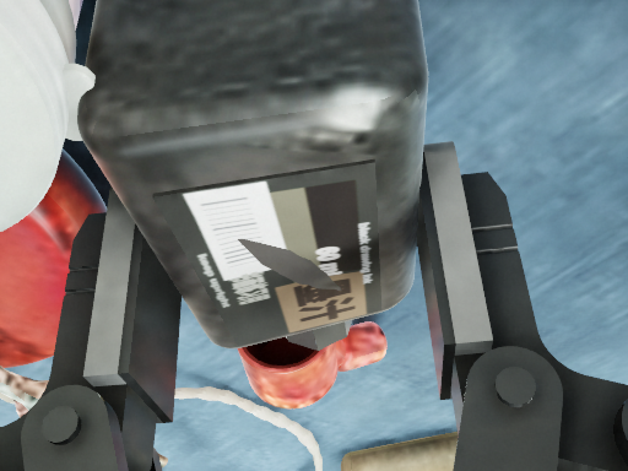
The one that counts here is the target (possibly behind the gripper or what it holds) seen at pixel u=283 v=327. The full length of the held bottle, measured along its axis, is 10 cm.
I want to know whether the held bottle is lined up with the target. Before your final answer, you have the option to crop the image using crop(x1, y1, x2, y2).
crop(120, 0, 480, 360)
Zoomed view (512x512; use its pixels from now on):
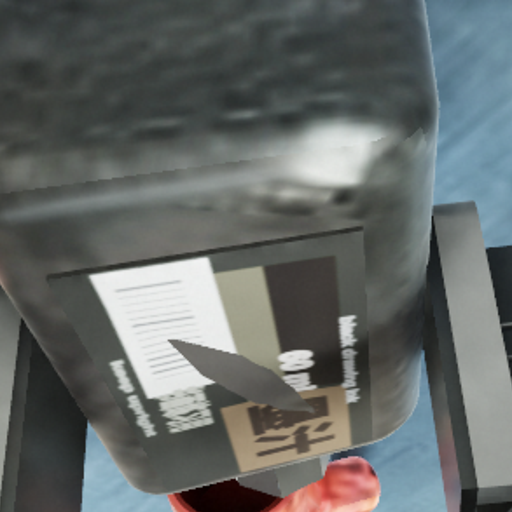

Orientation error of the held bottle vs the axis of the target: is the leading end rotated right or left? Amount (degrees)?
right, 2°

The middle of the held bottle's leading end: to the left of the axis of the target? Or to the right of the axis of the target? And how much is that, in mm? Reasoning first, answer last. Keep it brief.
Leading end at [279, 443], target at [232, 465]
Gap along the axis ≈ 5.0 mm
Pushed straight in, it lands at [281, 457]
Its miss has a component of 49.7 px right
Scale that way ≈ 5.64 px/mm
Offset = 49.7 / 5.64 = 8.8 mm
So: right, 8.8 mm

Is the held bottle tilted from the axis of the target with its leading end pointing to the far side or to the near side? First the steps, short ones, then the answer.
Leading end at [279, 443]
50 mm back along its center line: [243, 304]
If it were straight, that would be at [243, 250]
The difference has a component of 48.4 px to the near side
At about 5.63 px/mm, that's 48.4 / 5.63 = 8.6 mm
Its tail end leans asin(8.6 / 50) = 10° that way, so its leading end points to the far side
So: far side

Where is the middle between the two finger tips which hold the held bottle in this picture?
[242, 301]

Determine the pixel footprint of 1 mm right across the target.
5.6

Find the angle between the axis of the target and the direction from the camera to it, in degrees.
31°

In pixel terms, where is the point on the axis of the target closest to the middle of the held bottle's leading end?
[228, 451]
